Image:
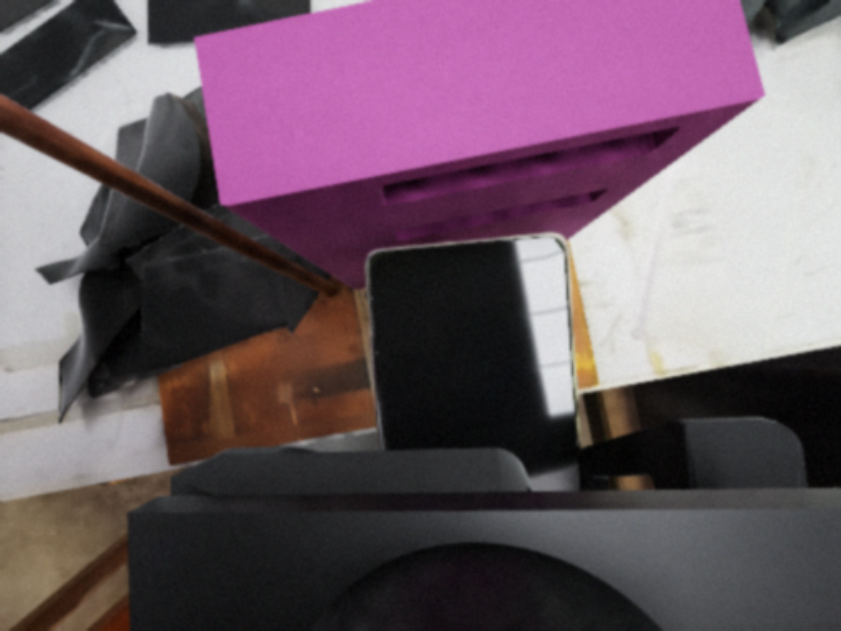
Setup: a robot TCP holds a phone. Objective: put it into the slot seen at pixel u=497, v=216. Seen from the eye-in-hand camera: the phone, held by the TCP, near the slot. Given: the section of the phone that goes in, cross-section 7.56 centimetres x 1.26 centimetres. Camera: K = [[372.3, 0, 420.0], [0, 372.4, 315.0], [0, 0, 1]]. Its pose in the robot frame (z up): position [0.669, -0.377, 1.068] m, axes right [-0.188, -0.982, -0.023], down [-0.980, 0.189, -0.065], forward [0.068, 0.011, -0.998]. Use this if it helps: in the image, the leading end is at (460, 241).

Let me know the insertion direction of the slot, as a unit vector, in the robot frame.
[1.00, 0.00, 0.00]
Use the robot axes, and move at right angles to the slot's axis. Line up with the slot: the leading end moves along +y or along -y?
-y
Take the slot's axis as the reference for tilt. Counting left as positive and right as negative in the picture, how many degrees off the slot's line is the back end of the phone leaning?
7°
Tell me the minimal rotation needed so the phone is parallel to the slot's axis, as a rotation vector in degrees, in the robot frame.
[0, 6, 6]
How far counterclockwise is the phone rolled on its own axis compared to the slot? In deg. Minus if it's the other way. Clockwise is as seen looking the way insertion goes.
7
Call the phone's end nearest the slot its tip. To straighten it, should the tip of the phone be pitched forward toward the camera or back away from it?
The tip should be pitched back away from the camera.
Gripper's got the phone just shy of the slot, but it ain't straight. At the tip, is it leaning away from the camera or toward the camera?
Toward
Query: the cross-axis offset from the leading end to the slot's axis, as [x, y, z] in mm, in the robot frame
[0.0, -14.4, 4.7]
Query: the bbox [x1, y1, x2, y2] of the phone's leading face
[366, 228, 560, 252]
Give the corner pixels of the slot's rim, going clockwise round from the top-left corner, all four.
(392, 231), (610, 188), (592, 202), (396, 241)
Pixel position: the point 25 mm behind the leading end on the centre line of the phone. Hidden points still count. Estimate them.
(465, 307)
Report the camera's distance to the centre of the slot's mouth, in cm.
14.4 cm
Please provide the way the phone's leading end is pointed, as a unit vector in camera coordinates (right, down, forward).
[-0.08, -1.00, -0.03]
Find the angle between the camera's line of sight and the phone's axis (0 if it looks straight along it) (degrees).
81
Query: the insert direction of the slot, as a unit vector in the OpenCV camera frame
[-0.19, -0.98, 0.07]
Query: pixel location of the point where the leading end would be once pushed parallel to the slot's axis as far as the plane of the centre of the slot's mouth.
(458, 227)
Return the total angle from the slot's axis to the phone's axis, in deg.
9
